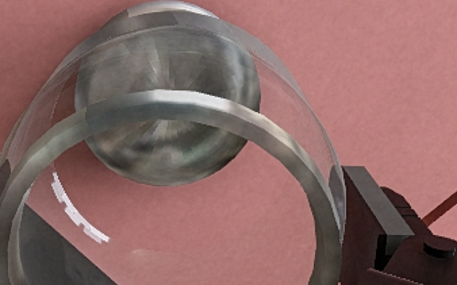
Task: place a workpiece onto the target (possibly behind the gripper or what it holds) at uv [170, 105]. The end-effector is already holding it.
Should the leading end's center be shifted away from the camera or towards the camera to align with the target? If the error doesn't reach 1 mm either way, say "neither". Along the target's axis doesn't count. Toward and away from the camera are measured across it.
Away
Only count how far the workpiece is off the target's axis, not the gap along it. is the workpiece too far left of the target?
yes
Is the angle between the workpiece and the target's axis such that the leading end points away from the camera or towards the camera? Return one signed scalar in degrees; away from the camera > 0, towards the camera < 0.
2
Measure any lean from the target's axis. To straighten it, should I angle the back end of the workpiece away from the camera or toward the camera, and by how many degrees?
Away from the camera, 2 degrees
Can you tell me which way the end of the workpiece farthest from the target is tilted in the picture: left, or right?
Left
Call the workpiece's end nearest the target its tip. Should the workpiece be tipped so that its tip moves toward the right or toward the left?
Its tip should move toward the left.
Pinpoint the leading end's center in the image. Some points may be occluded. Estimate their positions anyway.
(173, 144)
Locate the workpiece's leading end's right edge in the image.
(299, 116)
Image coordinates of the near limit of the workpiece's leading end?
(141, 21)
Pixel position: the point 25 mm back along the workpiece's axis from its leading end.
(171, 182)
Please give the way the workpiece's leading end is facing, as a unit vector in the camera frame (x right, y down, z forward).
[-0.01, -0.32, 0.95]
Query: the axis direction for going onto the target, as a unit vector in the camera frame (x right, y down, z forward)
[-0.12, -0.32, 0.94]
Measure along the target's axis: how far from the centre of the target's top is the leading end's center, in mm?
57.5 mm
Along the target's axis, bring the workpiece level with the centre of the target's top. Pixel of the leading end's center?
(158, 86)
